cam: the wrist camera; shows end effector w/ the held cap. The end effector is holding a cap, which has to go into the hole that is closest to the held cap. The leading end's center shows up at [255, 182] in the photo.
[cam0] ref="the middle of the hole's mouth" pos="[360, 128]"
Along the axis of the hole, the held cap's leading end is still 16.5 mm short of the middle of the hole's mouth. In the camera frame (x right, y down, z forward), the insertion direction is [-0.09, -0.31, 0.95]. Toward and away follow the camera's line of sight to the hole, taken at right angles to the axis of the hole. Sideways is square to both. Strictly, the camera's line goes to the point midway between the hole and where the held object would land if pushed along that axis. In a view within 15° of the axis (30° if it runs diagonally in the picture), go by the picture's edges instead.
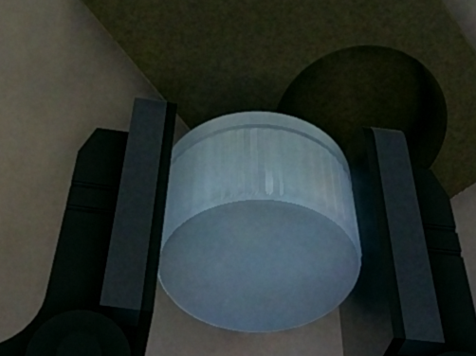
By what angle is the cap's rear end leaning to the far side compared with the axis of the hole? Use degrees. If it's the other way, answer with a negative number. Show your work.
Leading end at [255, 182]
10 mm back along its center line: [257, 229]
If it were straight, that would be at [264, 216]
The difference has a component of 11.7 px to the far side
At about 5.67 px/mm, that's 11.7 / 5.67 = 2.1 mm
Its rear end leans asin(2.1 / 10) = 12° that way, so its leading end points to the near side
Answer: 12
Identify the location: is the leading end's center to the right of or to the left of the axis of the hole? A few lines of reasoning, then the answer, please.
Leading end at [255, 182], hole at [360, 128]
Gap along the axis ≈ 16.5 mm
Pushed straight in, it lands at [243, 136]
Its miss has a component of 111.4 px left
Scale that way ≈ 5.48 px/mm
Offset = 111.4 / 5.48 = 20.3 mm
Answer: Left
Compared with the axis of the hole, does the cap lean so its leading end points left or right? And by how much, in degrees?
Right, 11 degrees
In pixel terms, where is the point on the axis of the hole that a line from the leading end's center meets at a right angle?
[385, 173]
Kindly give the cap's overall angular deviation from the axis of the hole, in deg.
16 degrees
